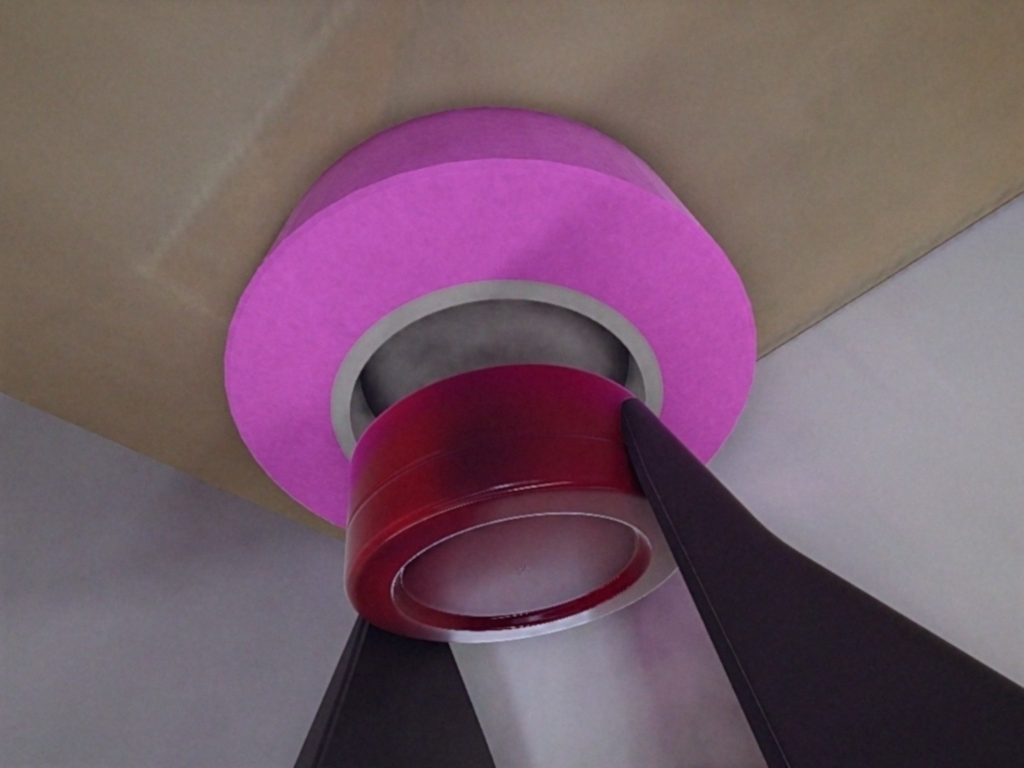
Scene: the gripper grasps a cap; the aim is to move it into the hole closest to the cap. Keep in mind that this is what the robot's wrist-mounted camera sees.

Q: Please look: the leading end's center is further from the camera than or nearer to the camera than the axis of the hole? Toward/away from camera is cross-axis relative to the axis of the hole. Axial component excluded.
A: further

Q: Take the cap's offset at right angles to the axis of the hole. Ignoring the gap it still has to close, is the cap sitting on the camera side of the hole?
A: No

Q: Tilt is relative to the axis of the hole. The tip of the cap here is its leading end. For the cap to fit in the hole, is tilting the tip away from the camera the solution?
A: Yes

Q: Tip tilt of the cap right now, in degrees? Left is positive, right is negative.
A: +3°

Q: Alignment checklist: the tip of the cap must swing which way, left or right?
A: right

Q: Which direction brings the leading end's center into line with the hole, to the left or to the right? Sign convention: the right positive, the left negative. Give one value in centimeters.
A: -0.02
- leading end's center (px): [506, 471]
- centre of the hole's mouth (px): [500, 424]
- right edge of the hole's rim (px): [644, 410]
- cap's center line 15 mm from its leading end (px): [522, 567]
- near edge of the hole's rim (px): [489, 299]
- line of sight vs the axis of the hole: 46°
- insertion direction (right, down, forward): [-0.08, -0.66, 0.75]
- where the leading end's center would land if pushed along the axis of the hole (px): [502, 433]
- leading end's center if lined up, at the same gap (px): [504, 462]
